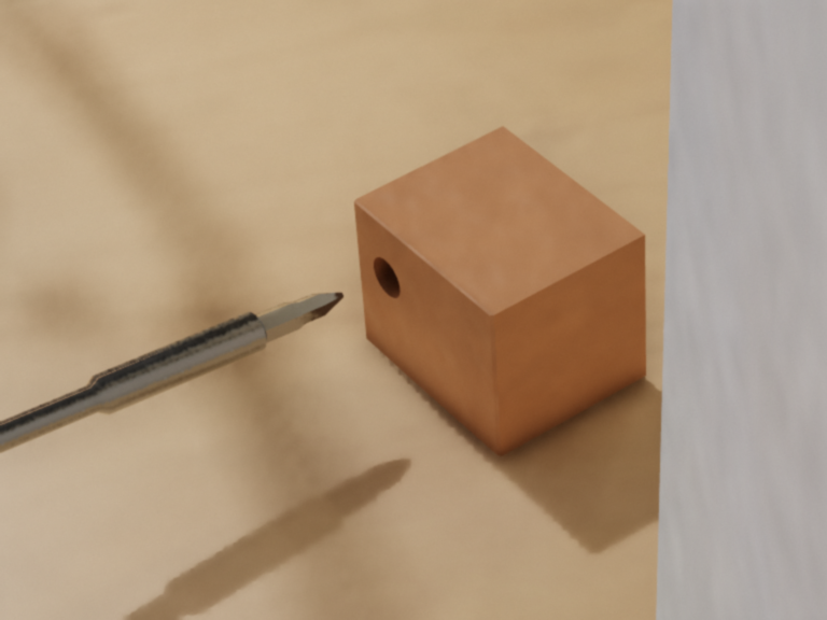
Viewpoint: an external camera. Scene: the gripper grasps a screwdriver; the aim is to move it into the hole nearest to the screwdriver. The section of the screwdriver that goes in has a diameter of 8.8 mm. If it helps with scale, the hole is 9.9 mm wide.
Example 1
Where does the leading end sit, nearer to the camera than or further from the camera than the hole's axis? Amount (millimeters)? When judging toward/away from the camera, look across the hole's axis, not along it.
5 mm nearer
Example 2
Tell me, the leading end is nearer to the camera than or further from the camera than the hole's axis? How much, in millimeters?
5 mm nearer
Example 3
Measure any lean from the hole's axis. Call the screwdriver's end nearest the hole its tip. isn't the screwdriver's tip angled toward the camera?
no
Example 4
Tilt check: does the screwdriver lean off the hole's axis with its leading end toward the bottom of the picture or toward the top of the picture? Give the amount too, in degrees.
4° down
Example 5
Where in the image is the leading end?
(341, 294)
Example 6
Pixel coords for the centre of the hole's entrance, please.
(386, 277)
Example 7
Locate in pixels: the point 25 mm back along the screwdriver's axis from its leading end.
(244, 335)
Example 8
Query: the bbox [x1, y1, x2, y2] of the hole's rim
[373, 257, 400, 298]
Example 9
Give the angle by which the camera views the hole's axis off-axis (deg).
66
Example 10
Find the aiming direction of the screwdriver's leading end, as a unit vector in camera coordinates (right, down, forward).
[0.81, -0.35, 0.47]
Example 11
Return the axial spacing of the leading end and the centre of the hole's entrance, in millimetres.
13
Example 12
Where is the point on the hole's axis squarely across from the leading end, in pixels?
(336, 303)
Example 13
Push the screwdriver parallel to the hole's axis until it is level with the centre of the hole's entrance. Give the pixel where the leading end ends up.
(392, 268)
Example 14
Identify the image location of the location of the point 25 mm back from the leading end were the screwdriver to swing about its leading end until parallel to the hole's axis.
(245, 344)
